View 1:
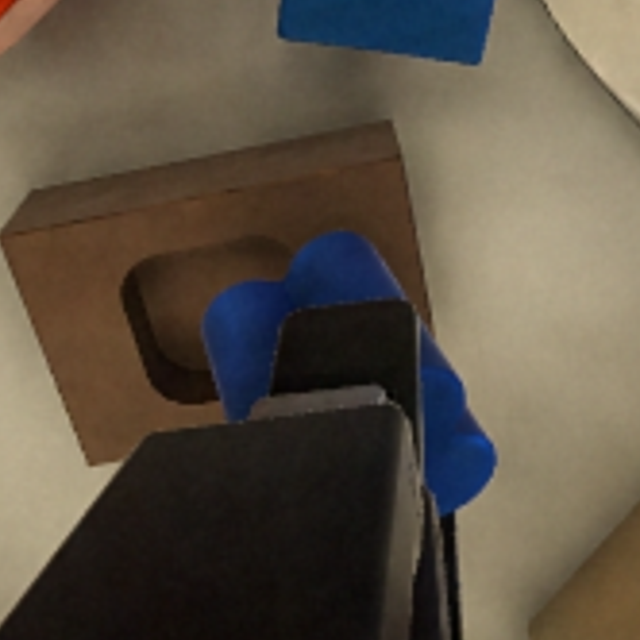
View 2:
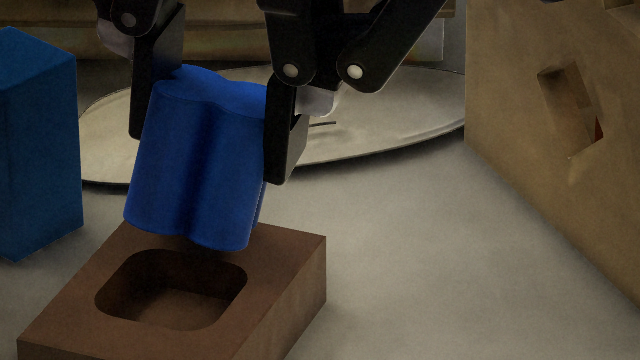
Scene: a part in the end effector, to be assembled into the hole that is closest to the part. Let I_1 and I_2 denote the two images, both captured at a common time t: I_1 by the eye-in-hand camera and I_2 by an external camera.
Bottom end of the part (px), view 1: (309, 326)
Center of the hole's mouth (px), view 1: (223, 324)
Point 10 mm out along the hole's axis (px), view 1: (219, 351)
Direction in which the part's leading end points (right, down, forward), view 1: [-0.37, -0.43, 0.82]
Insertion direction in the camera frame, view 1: [-0.09, -0.37, 0.92]
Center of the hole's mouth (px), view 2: (171, 288)
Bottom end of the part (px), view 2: (190, 221)
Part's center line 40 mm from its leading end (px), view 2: (220, 90)
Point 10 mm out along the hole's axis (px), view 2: (170, 258)
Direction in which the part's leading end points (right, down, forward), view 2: [-0.22, 0.92, 0.31]
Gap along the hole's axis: 11.2 mm
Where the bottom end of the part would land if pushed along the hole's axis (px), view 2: (191, 254)
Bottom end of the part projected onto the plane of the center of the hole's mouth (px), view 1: (309, 297)
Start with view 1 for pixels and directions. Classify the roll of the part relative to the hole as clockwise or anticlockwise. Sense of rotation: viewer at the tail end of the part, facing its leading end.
Anticlockwise
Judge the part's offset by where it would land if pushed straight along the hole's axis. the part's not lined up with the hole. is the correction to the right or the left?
to the left
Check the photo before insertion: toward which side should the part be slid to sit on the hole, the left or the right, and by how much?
The left, 17.3 mm
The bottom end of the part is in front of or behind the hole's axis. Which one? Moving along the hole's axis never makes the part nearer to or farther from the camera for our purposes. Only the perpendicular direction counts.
In front
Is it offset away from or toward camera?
Toward
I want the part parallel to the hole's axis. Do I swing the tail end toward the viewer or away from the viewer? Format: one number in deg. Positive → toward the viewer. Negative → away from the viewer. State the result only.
4
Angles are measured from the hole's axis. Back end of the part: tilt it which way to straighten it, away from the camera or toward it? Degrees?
Toward the camera, 4°
